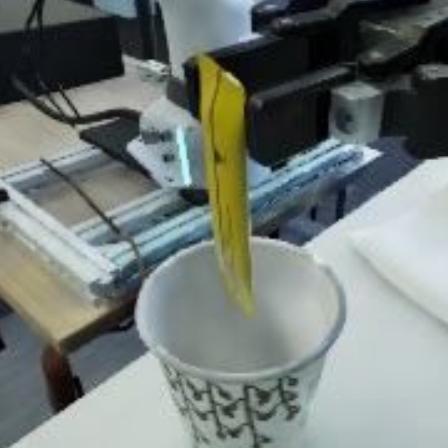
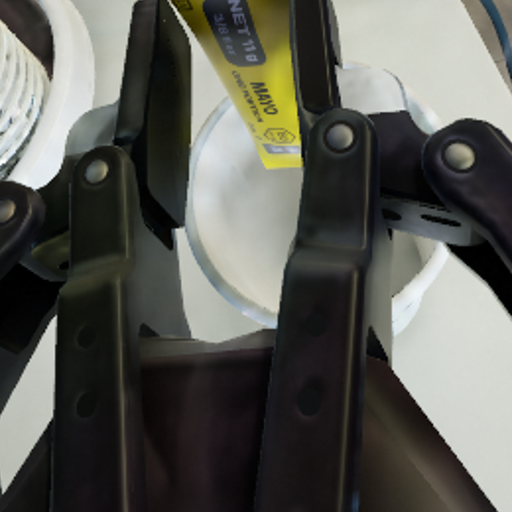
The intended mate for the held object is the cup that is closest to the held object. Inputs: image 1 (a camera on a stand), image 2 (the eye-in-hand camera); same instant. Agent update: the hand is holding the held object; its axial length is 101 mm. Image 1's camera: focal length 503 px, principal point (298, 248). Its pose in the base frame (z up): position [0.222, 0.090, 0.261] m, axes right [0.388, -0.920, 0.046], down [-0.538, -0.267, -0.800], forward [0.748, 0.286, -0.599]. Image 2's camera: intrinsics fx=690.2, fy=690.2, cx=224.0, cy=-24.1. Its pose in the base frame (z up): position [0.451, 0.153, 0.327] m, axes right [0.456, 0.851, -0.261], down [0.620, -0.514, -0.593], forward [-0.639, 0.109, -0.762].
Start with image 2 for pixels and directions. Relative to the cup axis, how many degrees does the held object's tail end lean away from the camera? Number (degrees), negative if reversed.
3.3

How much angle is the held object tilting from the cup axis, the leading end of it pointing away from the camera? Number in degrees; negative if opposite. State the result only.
-3.3

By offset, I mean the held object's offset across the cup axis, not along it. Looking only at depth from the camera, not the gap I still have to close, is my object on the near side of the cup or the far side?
It's on the far side.

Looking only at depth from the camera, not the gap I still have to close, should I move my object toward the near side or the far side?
Toward the near side.

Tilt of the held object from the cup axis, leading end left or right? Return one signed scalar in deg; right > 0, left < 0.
0.5
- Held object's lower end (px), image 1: (236, 300)
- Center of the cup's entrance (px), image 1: (243, 297)
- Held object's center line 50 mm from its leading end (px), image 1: (228, 203)
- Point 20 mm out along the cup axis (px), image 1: (242, 260)
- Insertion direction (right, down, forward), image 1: [-0.05, 0.80, 0.60]
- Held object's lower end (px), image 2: (310, 166)
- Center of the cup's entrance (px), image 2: (314, 179)
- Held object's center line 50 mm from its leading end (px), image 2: (274, 86)
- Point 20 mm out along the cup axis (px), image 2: (303, 154)
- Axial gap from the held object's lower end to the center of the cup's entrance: 0.0008 m
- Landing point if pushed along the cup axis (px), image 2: (311, 166)
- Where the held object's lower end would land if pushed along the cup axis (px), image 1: (236, 302)

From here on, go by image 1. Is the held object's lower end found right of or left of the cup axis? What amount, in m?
Left, 0.0032 m
